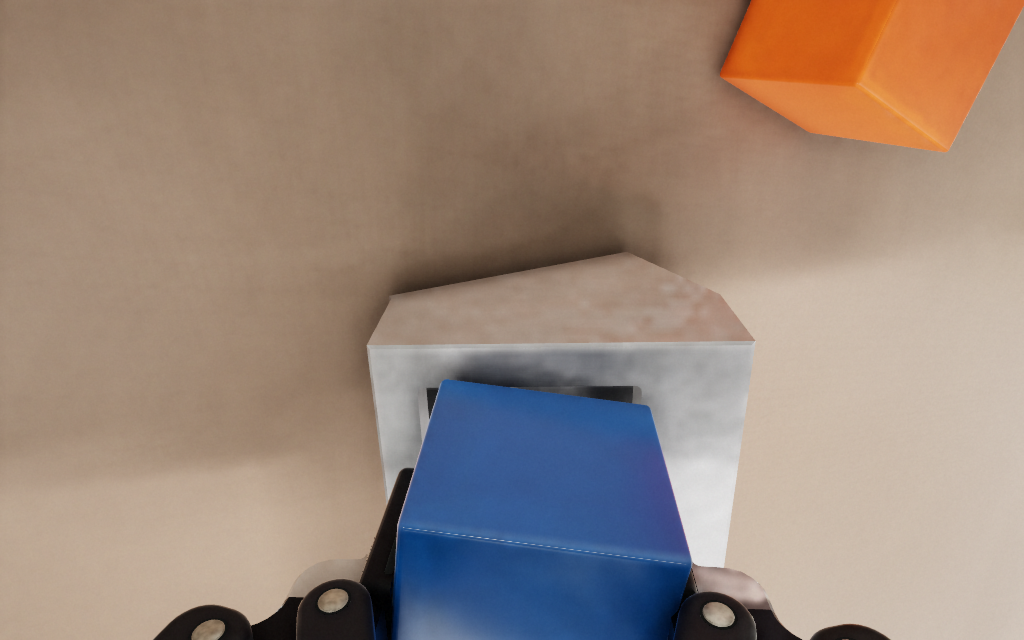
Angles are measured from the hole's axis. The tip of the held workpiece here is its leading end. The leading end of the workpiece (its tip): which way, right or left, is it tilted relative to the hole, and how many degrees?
Right, 1.6°

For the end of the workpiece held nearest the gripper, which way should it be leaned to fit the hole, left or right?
right

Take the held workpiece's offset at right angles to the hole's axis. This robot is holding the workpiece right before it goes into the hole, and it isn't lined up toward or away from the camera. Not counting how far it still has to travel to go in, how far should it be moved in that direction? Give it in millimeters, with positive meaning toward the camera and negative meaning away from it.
-3.3 mm

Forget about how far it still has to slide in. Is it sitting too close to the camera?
Yes

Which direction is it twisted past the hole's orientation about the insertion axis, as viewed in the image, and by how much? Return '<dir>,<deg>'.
clockwise,8.2
